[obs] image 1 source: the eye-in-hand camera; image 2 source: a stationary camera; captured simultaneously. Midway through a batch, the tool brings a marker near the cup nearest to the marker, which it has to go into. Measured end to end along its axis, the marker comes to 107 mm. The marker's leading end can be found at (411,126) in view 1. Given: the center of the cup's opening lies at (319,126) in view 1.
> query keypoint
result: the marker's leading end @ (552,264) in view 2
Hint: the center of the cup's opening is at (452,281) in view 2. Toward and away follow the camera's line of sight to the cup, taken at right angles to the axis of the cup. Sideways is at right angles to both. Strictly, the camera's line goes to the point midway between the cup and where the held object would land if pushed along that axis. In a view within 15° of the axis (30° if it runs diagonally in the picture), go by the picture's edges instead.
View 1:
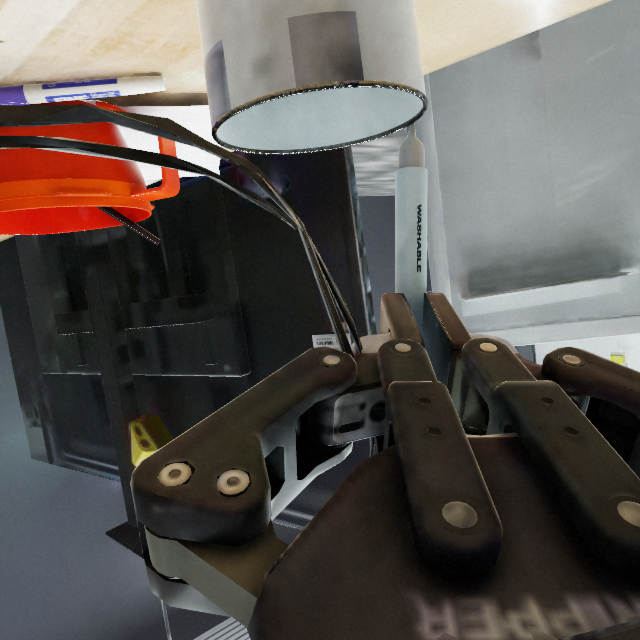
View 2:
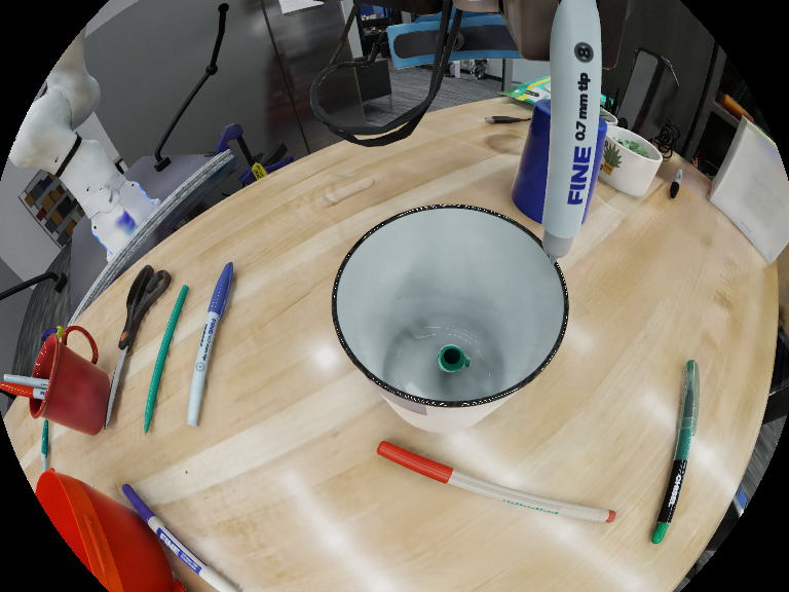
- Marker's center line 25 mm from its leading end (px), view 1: (410,201)
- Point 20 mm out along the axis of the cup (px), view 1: (326,185)
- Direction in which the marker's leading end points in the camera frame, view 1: [0.00, -1.00, -0.04]
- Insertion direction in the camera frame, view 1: [-0.12, -0.99, -0.10]
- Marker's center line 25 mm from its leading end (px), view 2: (566,192)
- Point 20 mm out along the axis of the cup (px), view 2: (455,232)
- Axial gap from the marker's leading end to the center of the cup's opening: 5.2 mm
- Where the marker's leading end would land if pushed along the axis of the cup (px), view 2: (547,274)
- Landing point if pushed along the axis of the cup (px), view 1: (409,109)
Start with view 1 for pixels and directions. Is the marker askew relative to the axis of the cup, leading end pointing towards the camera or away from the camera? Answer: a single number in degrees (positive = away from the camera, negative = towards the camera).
5
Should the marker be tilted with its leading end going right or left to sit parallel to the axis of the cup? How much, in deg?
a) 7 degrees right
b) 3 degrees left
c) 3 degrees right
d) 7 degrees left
d
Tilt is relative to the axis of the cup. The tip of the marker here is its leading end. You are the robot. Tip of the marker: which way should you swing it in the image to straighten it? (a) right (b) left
b
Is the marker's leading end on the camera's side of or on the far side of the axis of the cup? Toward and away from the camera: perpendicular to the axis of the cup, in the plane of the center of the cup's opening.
Camera's side
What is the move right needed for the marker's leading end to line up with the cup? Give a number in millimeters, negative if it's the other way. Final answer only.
-30.6
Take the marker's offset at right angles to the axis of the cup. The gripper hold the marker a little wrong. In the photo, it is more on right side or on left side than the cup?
Right side
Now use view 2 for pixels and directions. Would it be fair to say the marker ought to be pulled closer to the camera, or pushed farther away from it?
pulled
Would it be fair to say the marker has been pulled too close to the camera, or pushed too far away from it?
pushed
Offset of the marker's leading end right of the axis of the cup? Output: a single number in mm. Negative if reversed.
27.3
